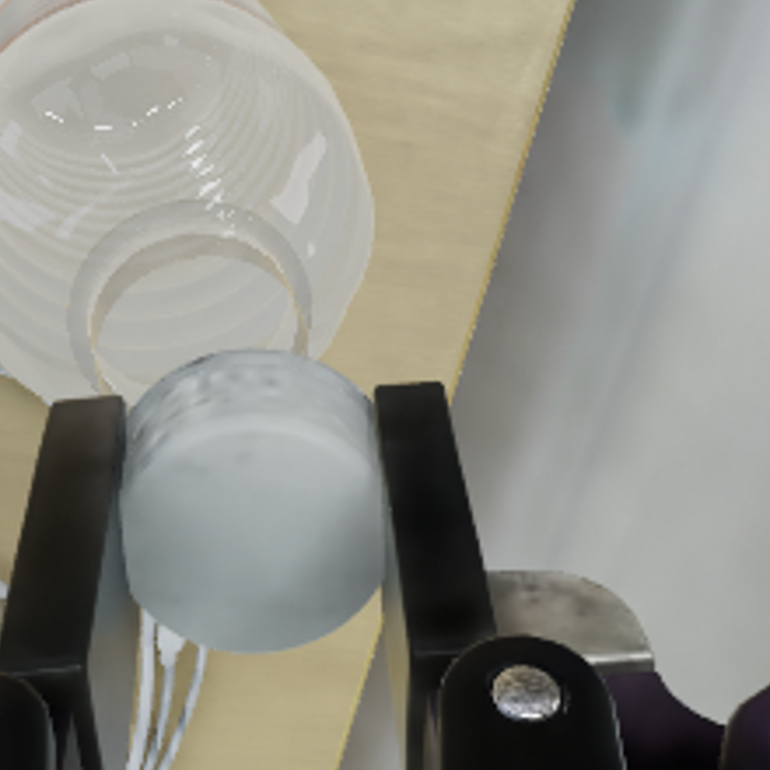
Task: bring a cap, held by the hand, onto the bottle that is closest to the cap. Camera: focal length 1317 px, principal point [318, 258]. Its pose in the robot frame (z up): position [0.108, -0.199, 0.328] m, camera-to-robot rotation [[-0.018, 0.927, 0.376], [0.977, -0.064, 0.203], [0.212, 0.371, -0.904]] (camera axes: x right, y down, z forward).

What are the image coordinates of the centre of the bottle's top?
[195, 329]

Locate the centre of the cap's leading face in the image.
[254, 474]

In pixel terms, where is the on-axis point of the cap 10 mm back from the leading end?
[254, 530]

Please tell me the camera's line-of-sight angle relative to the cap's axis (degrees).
31

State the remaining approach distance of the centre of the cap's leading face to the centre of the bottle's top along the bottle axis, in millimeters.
31.7 mm

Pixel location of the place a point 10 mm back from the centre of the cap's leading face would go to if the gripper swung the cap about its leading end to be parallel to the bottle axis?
[271, 529]

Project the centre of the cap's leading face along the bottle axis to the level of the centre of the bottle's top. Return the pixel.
[210, 341]

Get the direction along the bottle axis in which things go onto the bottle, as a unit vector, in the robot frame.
[0.00, 0.00, -1.00]

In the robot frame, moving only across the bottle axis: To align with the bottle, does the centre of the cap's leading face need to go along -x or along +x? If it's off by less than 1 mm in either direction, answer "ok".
-x

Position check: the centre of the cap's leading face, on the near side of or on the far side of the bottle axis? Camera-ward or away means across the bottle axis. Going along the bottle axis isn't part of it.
Far side

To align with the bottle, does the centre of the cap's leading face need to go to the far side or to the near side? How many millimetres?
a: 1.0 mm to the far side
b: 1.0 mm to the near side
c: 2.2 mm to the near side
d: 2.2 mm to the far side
c

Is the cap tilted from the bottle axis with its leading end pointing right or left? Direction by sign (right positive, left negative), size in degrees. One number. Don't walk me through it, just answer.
9

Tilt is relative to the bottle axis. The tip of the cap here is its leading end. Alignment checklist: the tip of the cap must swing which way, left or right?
left

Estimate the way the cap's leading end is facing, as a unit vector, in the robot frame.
[0.00, 0.16, -0.99]

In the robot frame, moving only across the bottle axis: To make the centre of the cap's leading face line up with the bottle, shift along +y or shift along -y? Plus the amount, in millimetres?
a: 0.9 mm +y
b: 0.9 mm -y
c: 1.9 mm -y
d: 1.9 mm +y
c
